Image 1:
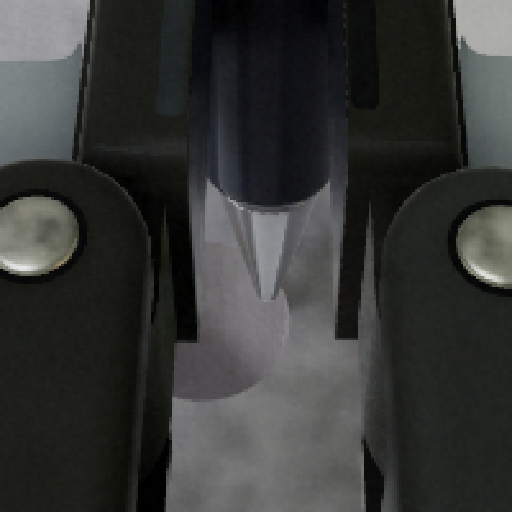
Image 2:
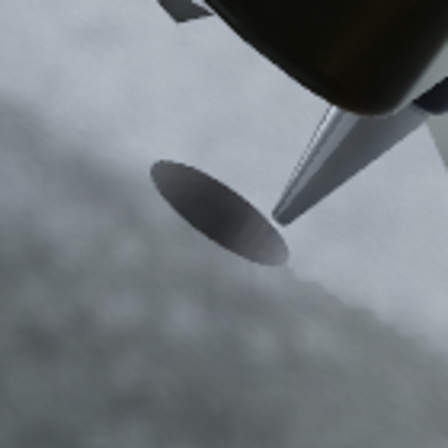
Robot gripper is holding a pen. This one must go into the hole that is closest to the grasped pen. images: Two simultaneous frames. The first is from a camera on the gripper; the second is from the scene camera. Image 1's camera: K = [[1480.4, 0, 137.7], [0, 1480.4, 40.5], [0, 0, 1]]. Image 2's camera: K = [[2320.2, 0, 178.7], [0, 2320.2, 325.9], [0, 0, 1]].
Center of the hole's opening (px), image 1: (200, 318)
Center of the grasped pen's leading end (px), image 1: (267, 295)
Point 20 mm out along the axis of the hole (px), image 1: (193, 212)
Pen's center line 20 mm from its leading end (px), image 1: (268, 160)
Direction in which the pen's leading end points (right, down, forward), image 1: [0.06, 0.73, 0.69]
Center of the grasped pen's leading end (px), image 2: (277, 222)
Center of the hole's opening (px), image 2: (220, 212)
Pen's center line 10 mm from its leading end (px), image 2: (337, 151)
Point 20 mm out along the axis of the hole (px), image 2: (324, 66)
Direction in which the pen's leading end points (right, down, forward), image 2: [-0.63, 0.73, 0.27]
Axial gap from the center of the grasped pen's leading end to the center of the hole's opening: 0.0042 m
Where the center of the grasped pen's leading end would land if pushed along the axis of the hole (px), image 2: (255, 252)
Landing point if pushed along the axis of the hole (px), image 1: (267, 315)

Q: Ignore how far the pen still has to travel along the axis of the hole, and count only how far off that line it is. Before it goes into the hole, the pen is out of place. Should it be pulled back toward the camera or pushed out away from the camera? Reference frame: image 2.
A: Pushed out

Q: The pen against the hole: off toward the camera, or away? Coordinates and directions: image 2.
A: toward the camera

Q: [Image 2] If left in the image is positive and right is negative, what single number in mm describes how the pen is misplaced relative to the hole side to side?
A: -5.5 mm

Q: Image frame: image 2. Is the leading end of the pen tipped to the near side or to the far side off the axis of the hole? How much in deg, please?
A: 6° to the near side

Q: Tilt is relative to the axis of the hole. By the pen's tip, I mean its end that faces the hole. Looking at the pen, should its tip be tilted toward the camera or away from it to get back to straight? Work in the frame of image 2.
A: away
